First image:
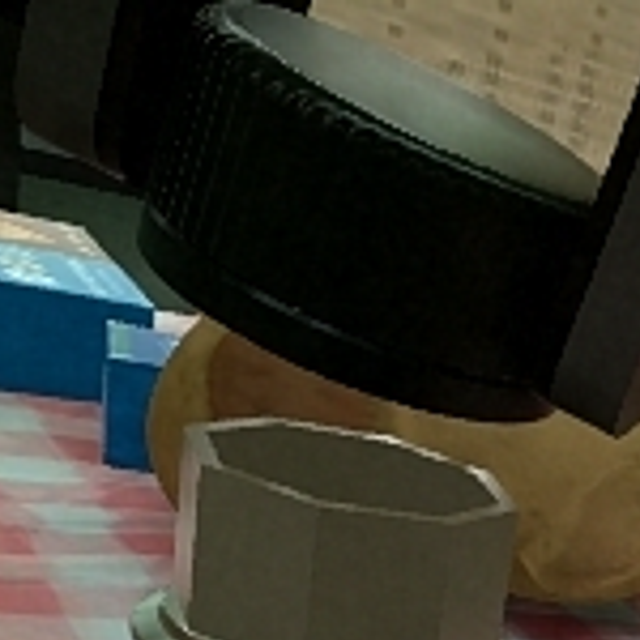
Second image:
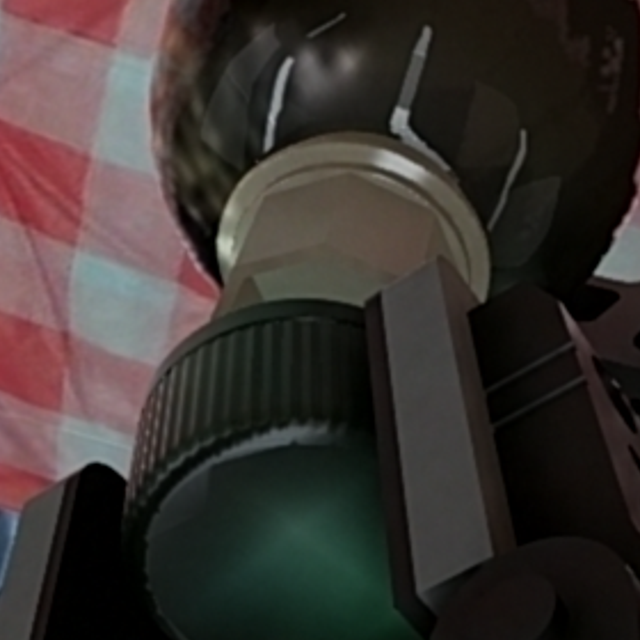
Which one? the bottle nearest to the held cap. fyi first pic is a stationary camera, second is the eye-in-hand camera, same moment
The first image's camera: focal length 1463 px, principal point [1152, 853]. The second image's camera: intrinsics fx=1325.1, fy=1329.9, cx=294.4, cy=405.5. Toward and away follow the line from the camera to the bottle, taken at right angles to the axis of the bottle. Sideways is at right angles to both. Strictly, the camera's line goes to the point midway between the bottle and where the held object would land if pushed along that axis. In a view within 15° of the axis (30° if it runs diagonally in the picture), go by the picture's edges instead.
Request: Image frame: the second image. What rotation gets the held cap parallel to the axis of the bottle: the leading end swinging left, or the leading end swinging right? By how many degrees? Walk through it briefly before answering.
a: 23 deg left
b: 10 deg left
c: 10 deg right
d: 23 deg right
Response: Leading end at [303, 437]
10 mm back along its center line: [302, 509]
If it were straight, that would be at [279, 513]
The difference has a component of 21.2 px right
At about 11.85 px/mm, that's 21.2 / 11.85 = 1.8 mm
Its tail end leans asin(1.8 / 10) = 10° that way, so its leading end points left
Final answer: c
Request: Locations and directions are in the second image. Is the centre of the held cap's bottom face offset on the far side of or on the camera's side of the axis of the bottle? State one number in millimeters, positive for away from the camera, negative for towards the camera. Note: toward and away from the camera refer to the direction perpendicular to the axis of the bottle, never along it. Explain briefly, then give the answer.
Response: The second image: leading end at [303, 437], bottle at [323, 351]
The first image: leading end at [363, 323], bottle at [357, 467]
Let g be the gap along the axis, d the offset away from the second image's camera, and s the offset to the right in the second image
s ≈ 0.6 mm
In the second image it looks 7.9 mm out along the axis: 0.61 g + 0.79 d = 7.9
In the first image it looks 11.0 mm out along the axis: 0.96 g - 0.09 d - 0.25 s = 11.0
Solving: g = 11.7 mm, d = 1.0 mm
Final answer: 1.0
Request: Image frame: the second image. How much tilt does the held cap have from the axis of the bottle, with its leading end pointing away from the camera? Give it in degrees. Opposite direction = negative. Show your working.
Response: Leading end at [303, 437]
10 mm back along its center line: [302, 509]
If it were straight, that would be at [279, 513]
The difference has a component of 9.2 px towards the camera
At about 8.45 px/mm, that's 9.2 / 8.45 = 1.1 mm
Its tail end leans asin(1.1 / 10) = 6° that way, so its leading end points away from the camera
Final answer: 6
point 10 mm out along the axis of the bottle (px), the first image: [371, 344]
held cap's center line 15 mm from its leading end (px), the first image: [422, 136]
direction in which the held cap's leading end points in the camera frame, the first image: [-0.50, 0.78, 0.38]
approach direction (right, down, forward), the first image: [-0.31, 0.87, 0.37]
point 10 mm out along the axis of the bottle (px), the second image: [302, 416]
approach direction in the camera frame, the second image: [0.21, -0.62, 0.76]
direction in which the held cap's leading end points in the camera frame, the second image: [0.01, -0.58, 0.82]
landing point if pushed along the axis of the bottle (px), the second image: [327, 361]
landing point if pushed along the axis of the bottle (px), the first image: [347, 468]
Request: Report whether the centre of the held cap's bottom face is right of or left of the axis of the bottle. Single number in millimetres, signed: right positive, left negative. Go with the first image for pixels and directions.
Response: -0.7
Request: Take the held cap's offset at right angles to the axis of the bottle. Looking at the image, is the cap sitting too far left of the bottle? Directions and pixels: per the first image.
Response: Yes
